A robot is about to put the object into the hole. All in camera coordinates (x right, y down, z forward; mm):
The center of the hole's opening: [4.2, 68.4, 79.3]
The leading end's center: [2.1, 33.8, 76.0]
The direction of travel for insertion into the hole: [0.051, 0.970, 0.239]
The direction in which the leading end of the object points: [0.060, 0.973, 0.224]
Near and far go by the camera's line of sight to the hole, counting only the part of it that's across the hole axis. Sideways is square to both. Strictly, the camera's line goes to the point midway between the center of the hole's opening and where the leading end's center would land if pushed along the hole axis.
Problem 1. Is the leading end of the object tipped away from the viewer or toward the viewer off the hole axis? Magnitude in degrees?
1° toward
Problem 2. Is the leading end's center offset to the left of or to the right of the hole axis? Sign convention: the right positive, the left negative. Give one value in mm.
-0.4
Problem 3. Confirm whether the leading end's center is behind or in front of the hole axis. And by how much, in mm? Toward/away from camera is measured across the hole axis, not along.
5.1 mm behind
